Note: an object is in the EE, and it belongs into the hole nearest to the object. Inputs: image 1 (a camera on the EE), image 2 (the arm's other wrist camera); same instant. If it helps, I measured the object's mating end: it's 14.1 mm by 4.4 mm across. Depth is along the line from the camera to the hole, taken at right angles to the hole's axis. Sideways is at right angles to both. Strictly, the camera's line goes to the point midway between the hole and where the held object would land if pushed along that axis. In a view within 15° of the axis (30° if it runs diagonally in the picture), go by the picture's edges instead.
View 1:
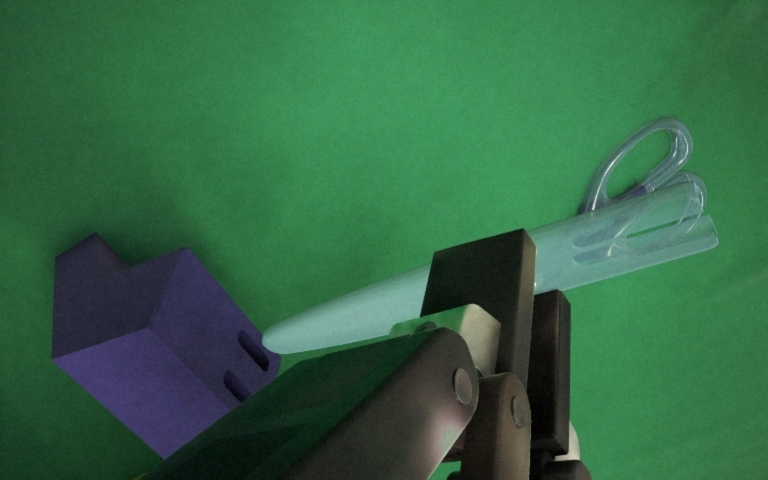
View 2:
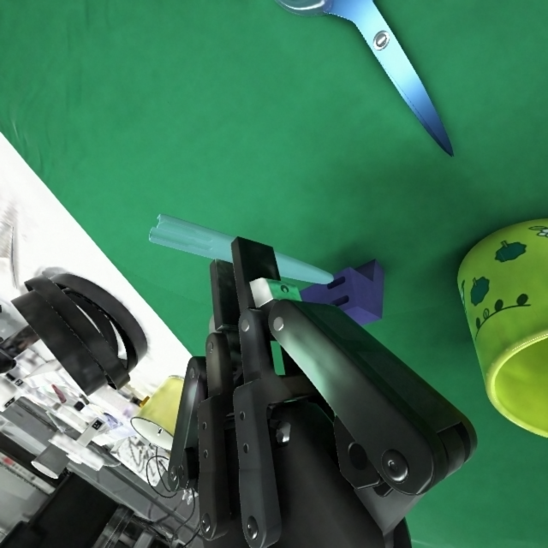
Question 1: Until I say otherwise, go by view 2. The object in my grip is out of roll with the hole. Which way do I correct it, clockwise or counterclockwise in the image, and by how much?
Clockwise, by 3°.
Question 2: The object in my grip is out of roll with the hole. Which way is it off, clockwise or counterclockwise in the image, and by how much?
Counterclockwise, by 3°.
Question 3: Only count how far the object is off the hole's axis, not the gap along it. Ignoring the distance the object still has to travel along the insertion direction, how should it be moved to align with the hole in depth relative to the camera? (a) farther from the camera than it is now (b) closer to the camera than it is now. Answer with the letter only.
b
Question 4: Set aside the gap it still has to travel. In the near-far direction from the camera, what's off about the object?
It's too far from the camera.
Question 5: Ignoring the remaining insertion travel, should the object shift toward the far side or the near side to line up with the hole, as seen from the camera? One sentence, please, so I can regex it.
It should shift toward the near side.
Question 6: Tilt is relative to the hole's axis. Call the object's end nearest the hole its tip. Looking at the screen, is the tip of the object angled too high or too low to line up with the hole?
Too high
